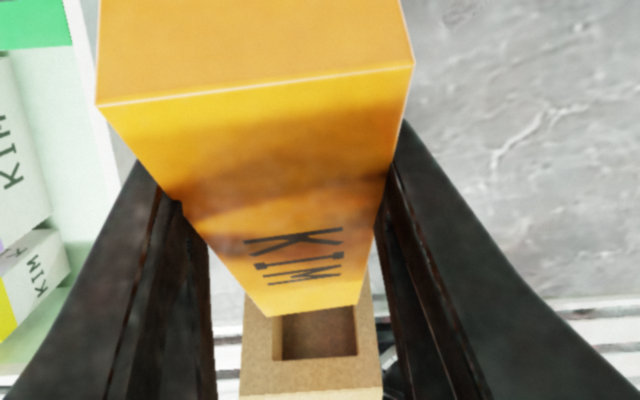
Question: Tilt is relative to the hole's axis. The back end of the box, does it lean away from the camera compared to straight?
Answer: No
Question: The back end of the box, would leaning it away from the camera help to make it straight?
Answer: Yes
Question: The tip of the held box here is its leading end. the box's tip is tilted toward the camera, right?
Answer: no
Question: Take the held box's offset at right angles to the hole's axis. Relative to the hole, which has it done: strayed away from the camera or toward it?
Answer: away
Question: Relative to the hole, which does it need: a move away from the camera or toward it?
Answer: toward
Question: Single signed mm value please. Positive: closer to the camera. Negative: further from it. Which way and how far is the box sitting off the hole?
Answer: -1.6
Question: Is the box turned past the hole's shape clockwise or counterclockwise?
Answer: counterclockwise
